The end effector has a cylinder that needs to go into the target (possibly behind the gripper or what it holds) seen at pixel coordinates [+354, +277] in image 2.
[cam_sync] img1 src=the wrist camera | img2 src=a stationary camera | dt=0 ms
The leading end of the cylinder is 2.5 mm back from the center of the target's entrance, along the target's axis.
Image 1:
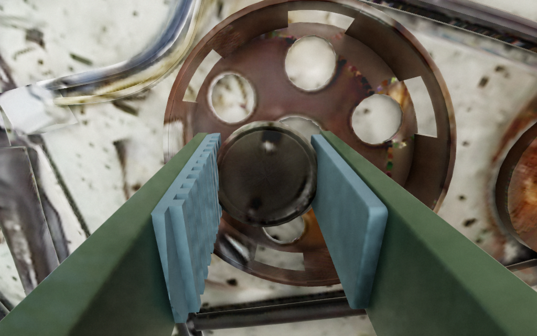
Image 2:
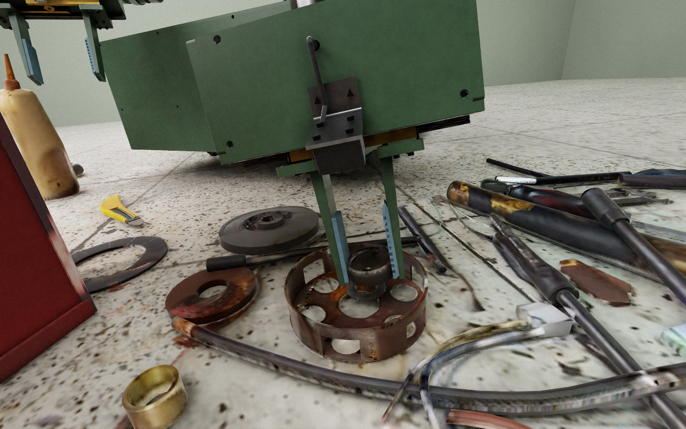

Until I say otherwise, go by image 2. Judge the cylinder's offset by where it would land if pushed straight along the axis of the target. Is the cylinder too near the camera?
No
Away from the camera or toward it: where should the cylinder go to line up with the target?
Toward it
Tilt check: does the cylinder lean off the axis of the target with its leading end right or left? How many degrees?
8° right
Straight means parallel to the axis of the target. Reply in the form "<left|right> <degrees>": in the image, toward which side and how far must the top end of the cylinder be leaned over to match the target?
right 8
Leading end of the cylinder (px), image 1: (265, 168)
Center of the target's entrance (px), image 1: (301, 159)
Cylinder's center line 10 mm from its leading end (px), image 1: (265, 177)
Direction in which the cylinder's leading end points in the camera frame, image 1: [-0.04, -0.25, 0.97]
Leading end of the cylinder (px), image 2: (372, 272)
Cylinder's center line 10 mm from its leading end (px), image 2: (369, 259)
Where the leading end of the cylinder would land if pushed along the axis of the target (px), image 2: (372, 275)
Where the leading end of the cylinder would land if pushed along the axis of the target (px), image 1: (265, 167)
